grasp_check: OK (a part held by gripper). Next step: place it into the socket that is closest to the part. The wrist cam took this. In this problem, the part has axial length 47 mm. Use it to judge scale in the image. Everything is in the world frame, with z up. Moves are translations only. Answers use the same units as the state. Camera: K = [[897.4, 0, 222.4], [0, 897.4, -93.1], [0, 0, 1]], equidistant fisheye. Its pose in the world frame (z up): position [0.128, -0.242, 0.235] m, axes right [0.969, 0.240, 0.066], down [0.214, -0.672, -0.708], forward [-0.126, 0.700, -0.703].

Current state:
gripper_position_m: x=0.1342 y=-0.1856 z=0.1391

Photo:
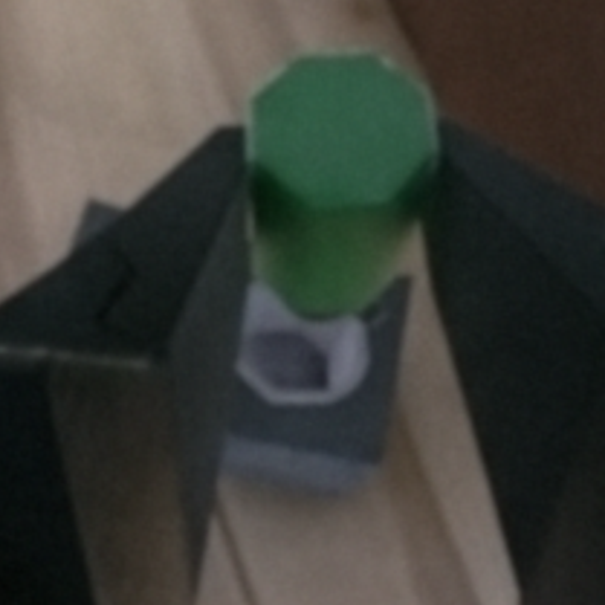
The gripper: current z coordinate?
0.1391
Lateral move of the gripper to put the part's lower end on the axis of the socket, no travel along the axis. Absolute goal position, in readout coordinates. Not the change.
x=0.1349 y=-0.1840 z=0.1391
